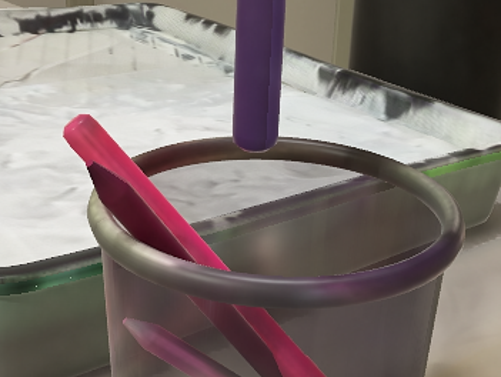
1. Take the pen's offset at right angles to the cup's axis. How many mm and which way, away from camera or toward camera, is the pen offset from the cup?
4 mm away from the camera.

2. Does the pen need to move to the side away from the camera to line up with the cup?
No

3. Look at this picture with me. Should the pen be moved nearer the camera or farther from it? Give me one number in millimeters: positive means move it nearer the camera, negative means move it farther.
+4 mm

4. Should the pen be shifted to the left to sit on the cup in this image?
No

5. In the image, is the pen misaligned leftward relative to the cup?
Yes

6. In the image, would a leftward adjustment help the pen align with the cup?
No
